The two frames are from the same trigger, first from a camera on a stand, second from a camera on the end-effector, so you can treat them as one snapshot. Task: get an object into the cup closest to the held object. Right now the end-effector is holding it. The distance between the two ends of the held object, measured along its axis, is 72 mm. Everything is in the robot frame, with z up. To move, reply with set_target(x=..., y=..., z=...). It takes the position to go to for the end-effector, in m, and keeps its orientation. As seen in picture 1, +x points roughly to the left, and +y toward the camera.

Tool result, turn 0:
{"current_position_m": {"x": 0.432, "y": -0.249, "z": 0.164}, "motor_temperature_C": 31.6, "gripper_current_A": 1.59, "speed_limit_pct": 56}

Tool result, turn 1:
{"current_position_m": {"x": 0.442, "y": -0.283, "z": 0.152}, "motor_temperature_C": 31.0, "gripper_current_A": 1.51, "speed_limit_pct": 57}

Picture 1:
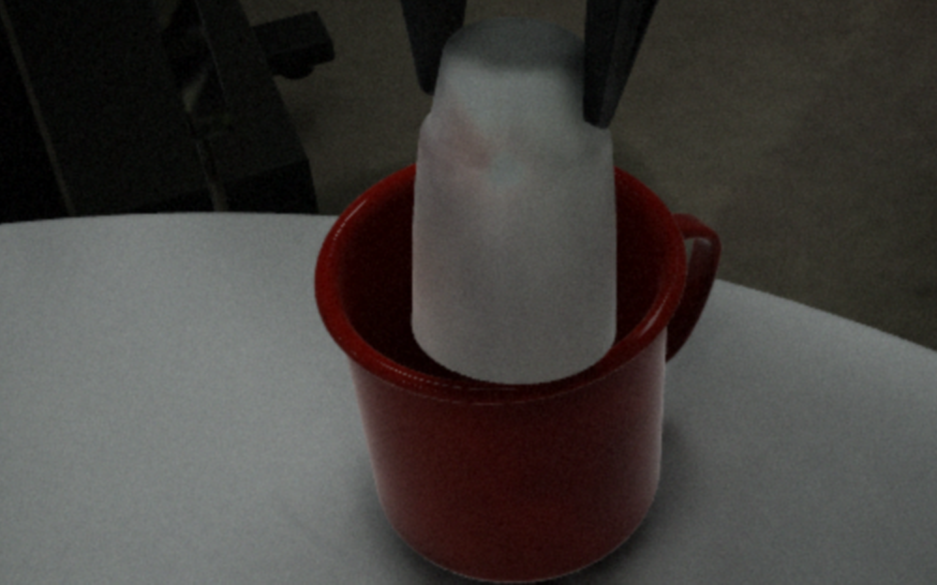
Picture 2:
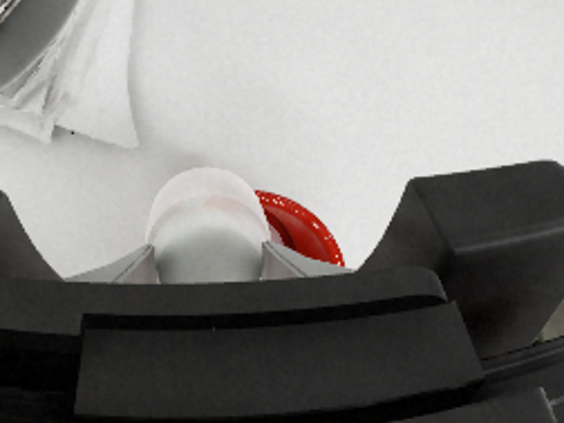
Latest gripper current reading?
1.51 A
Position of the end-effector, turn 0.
{"x": 0.432, "y": -0.249, "z": 0.164}
